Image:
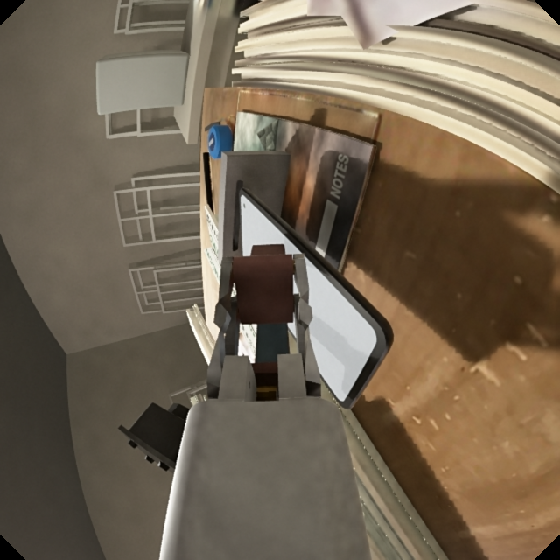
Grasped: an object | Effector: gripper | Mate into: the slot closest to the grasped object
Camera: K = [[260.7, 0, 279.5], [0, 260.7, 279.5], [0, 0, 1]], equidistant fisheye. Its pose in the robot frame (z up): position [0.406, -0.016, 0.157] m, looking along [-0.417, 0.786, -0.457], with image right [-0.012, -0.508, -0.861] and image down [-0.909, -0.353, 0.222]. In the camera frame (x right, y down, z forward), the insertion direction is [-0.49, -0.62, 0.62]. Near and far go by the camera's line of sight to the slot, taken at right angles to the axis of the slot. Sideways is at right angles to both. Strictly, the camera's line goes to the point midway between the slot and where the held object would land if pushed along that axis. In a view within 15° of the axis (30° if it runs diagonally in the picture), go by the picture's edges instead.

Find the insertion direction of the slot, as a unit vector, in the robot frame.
[0.31, 0.95, 0.00]

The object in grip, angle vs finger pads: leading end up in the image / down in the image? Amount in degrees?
Up, 9 degrees

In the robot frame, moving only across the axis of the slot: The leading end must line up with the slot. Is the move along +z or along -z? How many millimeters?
-z, 2.5 mm

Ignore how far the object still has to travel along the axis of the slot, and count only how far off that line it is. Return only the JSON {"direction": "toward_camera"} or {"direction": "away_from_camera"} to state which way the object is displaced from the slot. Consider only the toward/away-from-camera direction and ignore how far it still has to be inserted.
{"direction": "toward_camera"}

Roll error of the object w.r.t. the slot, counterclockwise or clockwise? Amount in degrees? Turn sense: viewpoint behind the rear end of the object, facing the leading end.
Counterclockwise, 5 degrees

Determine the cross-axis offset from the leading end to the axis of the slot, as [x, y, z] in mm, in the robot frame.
[-2.8, 0.9, -2.5]

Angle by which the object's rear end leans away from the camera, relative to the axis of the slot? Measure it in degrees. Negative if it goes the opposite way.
-4

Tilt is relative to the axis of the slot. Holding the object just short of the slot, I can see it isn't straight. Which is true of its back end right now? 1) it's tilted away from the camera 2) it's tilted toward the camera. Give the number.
2

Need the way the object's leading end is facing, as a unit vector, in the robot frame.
[0.26, 0.96, -0.05]
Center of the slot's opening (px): (237, 218)
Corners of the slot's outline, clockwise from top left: (236, 180), (243, 179), (237, 250), (232, 251)
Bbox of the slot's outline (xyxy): [232, 179, 243, 251]
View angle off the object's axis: 33 degrees
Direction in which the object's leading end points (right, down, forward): [-0.45, -0.59, 0.67]
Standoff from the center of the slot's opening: 20.7 mm
